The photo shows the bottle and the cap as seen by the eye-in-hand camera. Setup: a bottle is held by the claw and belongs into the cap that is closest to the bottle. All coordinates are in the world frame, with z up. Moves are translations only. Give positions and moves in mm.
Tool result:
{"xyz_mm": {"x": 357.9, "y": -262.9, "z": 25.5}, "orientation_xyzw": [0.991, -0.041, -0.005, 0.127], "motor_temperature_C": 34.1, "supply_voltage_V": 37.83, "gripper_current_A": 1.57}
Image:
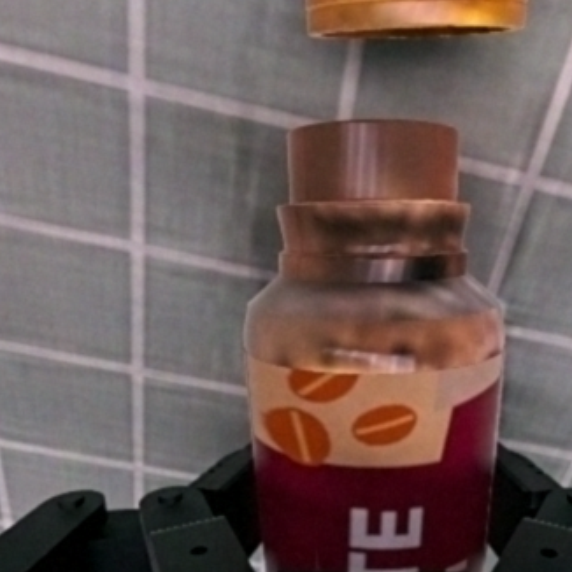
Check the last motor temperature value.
34.1 C
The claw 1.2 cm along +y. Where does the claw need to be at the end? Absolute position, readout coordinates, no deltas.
{"x": 357.9, "y": -250.9, "z": 25.5}
